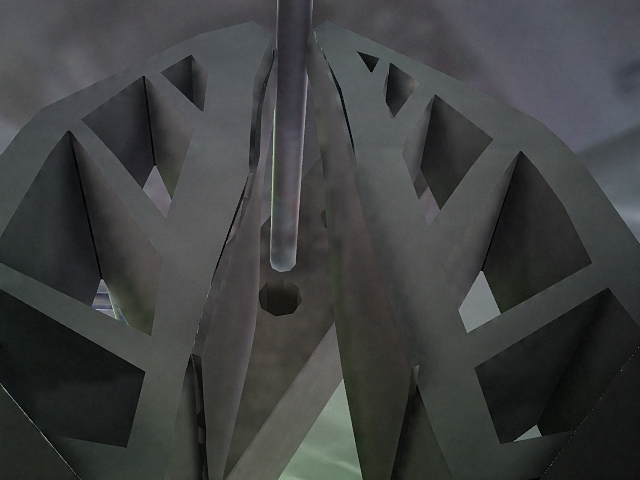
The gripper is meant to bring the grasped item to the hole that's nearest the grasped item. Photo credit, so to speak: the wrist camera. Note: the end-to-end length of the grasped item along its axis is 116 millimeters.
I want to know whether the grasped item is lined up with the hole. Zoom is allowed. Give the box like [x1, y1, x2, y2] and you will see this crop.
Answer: [120, 130, 370, 380]
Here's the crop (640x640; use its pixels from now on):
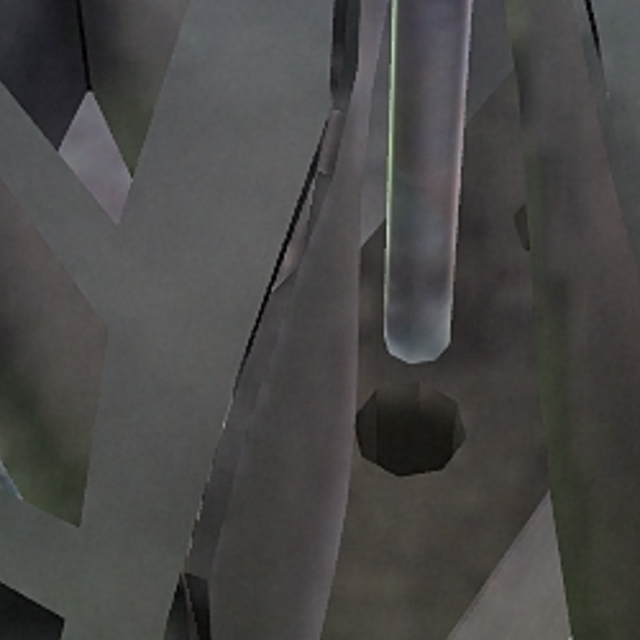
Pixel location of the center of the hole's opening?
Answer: x=409, y=428
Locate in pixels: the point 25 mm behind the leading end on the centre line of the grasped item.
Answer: x=429, y=73
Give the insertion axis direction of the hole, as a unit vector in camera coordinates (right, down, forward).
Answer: [-0.07, 0.60, 0.80]
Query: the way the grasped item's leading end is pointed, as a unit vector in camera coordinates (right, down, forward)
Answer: [-0.07, 0.69, 0.72]
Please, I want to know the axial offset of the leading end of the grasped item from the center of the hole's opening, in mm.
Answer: 1.3 mm
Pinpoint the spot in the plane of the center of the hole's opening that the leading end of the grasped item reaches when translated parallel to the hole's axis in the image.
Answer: x=416, y=349
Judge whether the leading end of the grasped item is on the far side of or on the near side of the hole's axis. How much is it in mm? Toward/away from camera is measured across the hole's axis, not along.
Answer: far side, 6.8 mm
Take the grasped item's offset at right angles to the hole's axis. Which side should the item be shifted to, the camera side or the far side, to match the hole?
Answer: The camera side, 6.8 mm.
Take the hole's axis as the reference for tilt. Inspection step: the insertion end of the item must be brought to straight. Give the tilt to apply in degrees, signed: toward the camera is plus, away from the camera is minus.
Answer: -7°
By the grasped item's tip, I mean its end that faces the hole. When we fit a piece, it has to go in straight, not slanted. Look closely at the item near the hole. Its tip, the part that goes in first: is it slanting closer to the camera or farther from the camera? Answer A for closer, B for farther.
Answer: A
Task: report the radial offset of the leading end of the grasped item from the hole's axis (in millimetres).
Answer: 6.8 mm
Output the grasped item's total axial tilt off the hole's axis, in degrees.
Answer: 7 degrees
